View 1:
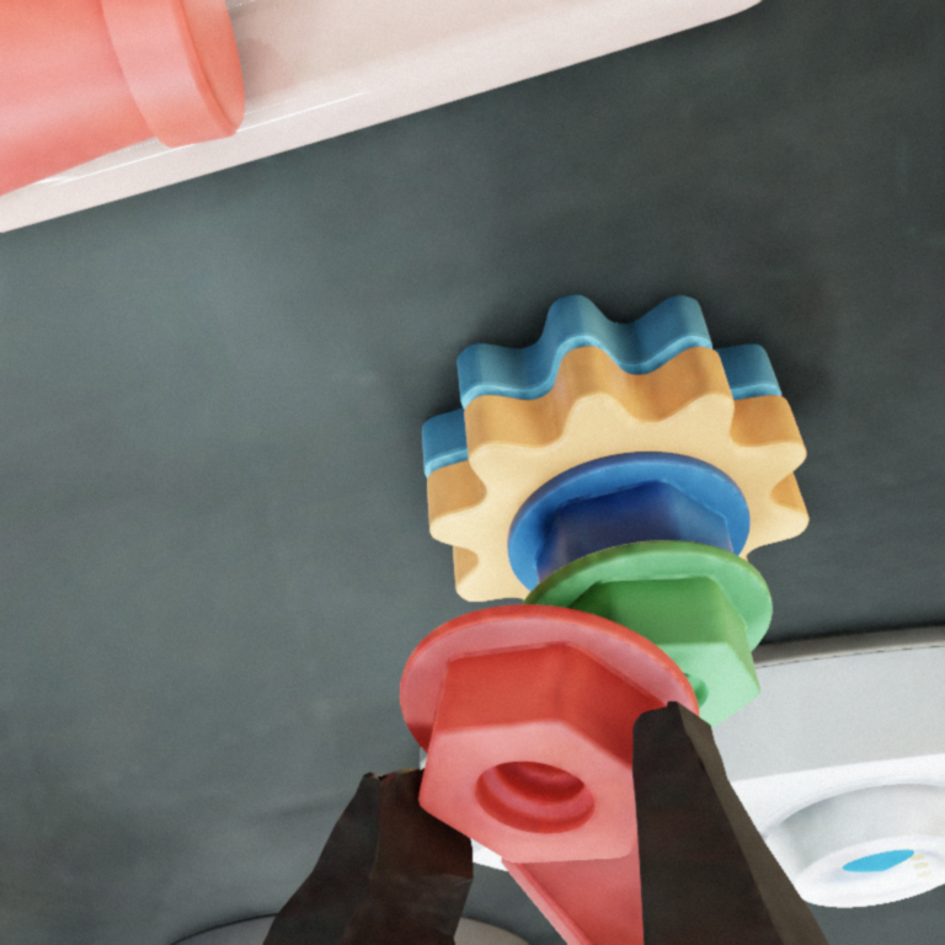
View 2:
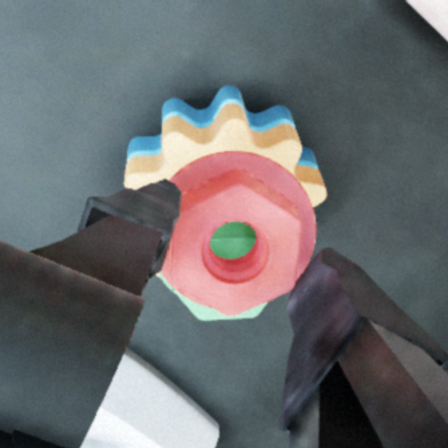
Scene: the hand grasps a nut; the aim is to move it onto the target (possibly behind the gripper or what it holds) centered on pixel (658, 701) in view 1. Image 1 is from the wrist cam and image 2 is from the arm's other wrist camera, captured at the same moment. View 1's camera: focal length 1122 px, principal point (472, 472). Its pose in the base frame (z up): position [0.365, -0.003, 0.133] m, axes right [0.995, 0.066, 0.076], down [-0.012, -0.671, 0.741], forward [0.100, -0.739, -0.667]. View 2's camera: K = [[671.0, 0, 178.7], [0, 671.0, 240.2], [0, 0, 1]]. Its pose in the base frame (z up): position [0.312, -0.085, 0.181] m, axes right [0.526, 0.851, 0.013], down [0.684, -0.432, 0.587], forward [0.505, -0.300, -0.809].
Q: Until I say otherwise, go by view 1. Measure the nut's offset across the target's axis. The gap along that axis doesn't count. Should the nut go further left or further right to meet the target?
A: right
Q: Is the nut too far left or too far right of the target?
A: left
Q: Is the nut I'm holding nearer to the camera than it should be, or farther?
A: It's nearer than it should be.
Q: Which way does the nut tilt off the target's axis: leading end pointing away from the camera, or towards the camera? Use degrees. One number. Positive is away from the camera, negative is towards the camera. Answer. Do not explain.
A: 10
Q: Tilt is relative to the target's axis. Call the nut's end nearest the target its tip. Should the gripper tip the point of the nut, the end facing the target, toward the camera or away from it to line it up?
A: Toward the camera
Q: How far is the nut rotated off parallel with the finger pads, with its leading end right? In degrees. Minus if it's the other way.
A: 1
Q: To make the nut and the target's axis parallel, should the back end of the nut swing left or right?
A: right
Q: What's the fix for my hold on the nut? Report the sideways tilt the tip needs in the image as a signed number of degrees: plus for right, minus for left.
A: -13°
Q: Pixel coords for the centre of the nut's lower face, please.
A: (548, 705)
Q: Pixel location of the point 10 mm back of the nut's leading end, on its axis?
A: (537, 778)
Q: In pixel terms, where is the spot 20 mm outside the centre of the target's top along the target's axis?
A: (691, 854)
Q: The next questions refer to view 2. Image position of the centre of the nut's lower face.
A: (231, 231)
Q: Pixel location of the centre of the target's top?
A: (227, 282)
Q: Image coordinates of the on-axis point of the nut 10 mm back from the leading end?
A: (234, 248)
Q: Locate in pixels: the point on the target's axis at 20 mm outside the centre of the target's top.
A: (234, 344)
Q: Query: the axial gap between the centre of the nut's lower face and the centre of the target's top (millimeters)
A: 5.7
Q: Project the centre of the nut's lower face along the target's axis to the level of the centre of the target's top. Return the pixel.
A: (229, 216)
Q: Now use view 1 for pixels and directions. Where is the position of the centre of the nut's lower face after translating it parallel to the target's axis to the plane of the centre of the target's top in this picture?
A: (542, 663)
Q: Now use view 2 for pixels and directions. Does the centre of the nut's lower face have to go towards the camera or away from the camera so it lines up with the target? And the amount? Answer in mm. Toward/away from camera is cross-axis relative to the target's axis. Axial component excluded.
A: 18.4 mm away
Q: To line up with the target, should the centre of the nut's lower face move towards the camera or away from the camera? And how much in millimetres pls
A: 18.4 mm away
